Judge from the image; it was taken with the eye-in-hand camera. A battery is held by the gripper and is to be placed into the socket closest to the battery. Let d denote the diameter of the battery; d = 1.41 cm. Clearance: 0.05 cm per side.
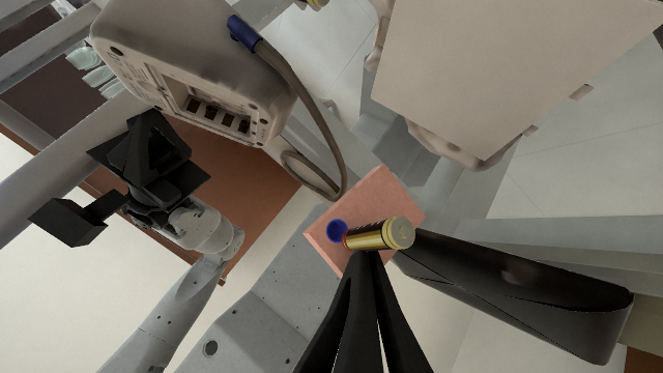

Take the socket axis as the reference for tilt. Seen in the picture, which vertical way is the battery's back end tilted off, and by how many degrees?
Up, 7°
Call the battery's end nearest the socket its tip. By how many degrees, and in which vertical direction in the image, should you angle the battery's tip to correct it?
7° up
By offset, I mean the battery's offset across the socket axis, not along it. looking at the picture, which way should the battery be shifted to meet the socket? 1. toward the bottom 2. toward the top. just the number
2
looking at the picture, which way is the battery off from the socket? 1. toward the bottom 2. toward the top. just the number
1
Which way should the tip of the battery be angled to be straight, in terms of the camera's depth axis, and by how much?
Away from the camera, 3°
